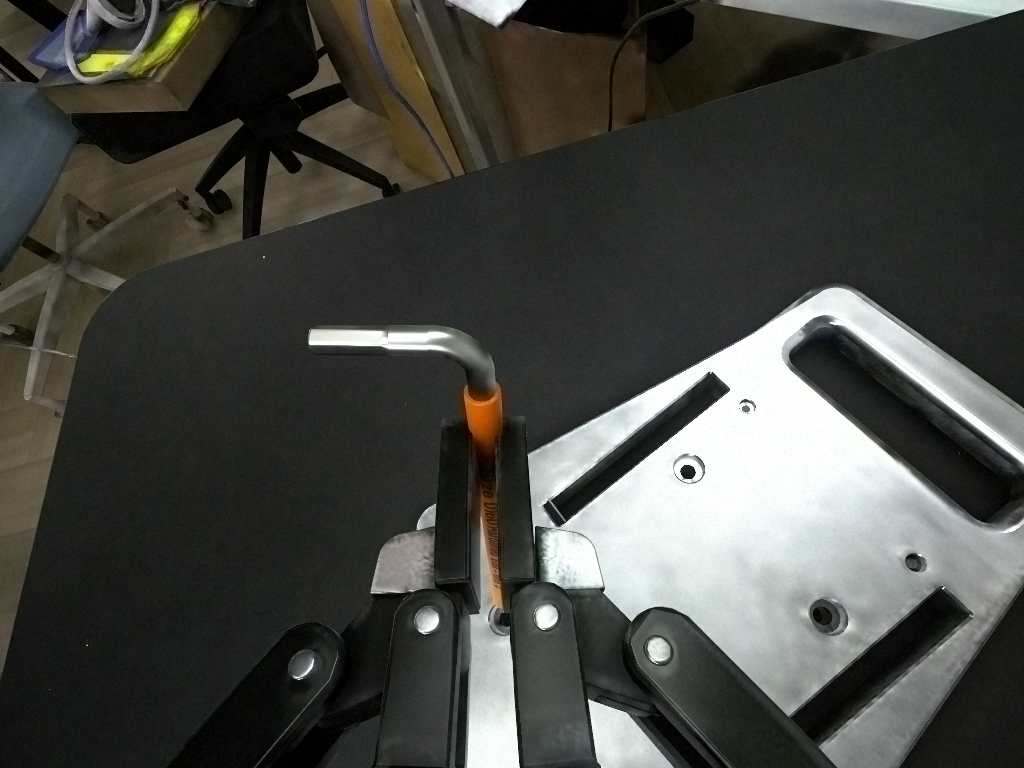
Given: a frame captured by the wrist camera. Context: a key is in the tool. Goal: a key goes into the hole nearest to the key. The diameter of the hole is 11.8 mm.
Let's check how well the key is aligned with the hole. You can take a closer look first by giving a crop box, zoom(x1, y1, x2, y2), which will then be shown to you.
zoom(450, 560, 550, 660)
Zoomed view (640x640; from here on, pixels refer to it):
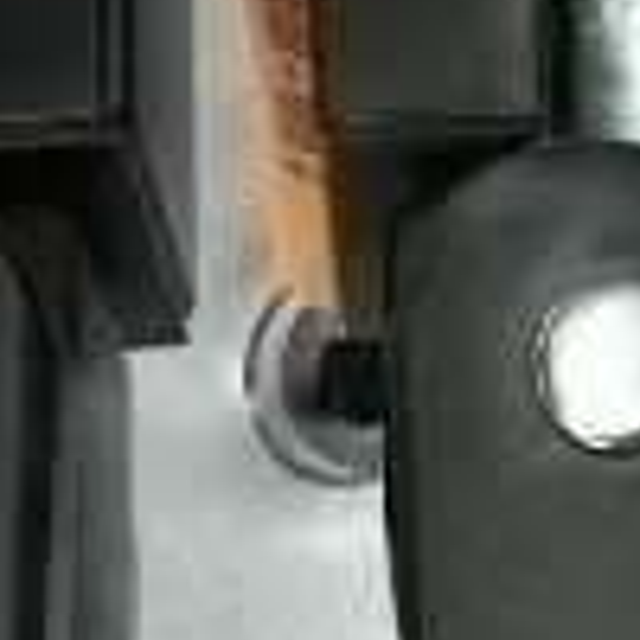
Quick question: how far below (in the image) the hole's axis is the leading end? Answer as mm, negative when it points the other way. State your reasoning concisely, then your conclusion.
Leading end at (345, 305), hole at (340, 376)
Gap along the axis ≈ 2.9 mm
Pushed straight in, it lands at (356, 305)
Its miss has a component of 70.9 px toward the top of the picture
Scale that way ≈ 16.83 px/mm
Offset = 70.9 / 16.83 = 4.2 mm
So: -4.2
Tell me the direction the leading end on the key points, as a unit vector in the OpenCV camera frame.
[0.02, 0.64, 0.77]
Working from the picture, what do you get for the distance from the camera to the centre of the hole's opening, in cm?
23.8 cm
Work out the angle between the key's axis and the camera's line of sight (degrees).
17°
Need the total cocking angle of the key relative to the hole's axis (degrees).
21°
